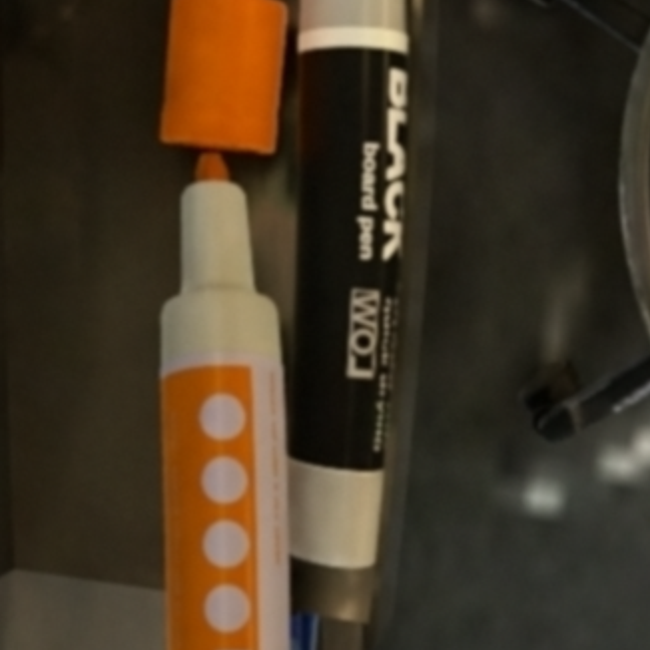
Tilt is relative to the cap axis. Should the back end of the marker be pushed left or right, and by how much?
Left, 7.6°
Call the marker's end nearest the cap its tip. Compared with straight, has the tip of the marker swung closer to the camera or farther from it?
farther
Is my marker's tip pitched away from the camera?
Yes.
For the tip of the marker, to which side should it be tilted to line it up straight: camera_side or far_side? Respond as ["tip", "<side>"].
["tip", "camera_side"]
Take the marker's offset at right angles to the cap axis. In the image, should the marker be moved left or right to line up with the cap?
Right
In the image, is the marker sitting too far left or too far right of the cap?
Left
